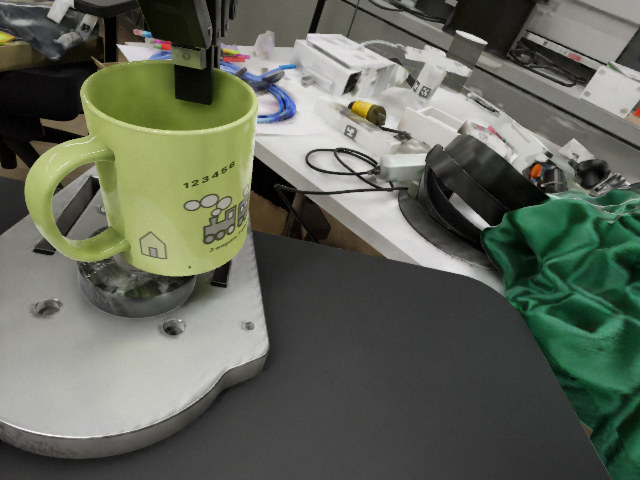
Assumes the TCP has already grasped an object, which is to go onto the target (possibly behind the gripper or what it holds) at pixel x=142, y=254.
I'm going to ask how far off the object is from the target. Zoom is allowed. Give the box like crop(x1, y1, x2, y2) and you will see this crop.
crop(0, 0, 360, 360)
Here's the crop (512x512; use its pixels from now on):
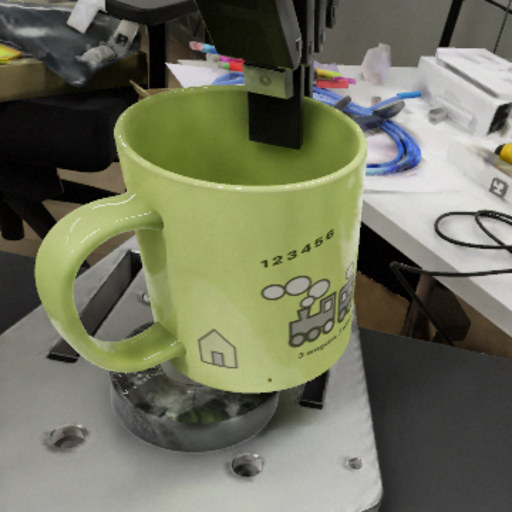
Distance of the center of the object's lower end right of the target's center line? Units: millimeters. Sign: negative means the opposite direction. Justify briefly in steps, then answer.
Lower end at (258, 328), target at (202, 362)
Gap along the axis ≈ 10.5 mm
Pushed straight on, it lands at (256, 345)
Its miss has a component of 52.1 px right
Scale that way ≈ 2.32 px/mm
Offset = 52.1 / 2.32 = 22.5 mm
Answer: 22.5
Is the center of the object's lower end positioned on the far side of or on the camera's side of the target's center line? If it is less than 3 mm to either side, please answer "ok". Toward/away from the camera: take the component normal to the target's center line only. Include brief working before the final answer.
Lower end at (258, 328), target at (202, 362)
Gap along the axis ≈ 10.5 mm
Pushed straight on, it lands at (256, 345)
Its miss has a component of 21.4 px away from the camera
Scale that way ≈ 1.45 px/mm
Offset = 21.4 / 1.45 = 14.8 mm
Answer: far side
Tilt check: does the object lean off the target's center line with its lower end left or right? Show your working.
Lower end at (258, 328)
50 mm back along its center line: (254, 237)
If it were straight, that would be at (271, 236)
The difference has a component of 17.5 px left
At about 2.56 px/mm, that's 17.5 / 2.56 = 6.8 mm
Its upper end leans asin(6.8 / 50) = 8° that way, so its lower end points right
Answer: right
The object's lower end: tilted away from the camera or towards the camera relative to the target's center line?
away
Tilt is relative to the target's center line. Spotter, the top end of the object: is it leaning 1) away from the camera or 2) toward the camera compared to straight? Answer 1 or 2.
2
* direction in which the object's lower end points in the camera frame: [-0.17, 0.74, 0.65]
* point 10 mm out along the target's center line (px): (203, 345)
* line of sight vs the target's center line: 47 degrees
